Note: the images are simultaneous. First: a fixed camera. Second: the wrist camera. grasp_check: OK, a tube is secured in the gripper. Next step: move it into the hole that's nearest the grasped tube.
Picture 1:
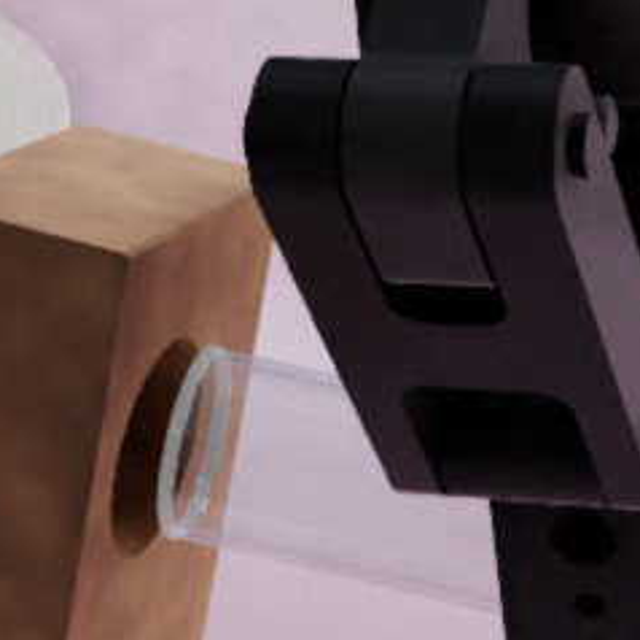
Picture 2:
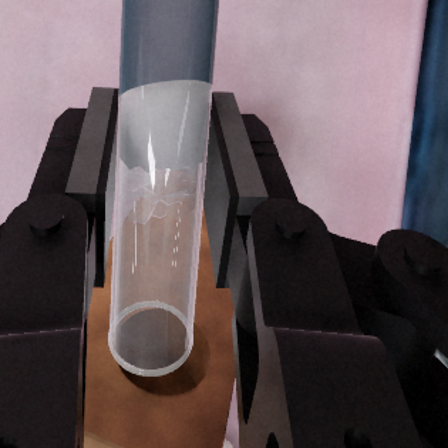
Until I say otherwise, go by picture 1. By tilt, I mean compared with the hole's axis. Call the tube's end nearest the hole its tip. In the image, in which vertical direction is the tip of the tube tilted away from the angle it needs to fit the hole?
Down

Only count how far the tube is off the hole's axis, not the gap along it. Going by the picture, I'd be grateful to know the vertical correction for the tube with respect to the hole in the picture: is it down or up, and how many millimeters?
Down, 1.7 mm

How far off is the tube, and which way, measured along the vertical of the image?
1.7 mm toward the top

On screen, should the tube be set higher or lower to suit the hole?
lower

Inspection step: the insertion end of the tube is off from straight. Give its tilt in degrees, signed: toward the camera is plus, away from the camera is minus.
5°

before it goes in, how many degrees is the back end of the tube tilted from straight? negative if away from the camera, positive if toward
-5°

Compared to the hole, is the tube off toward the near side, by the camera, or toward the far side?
Toward the far side, 2.9 mm.

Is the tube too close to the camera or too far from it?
Too far

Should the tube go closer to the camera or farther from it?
Closer
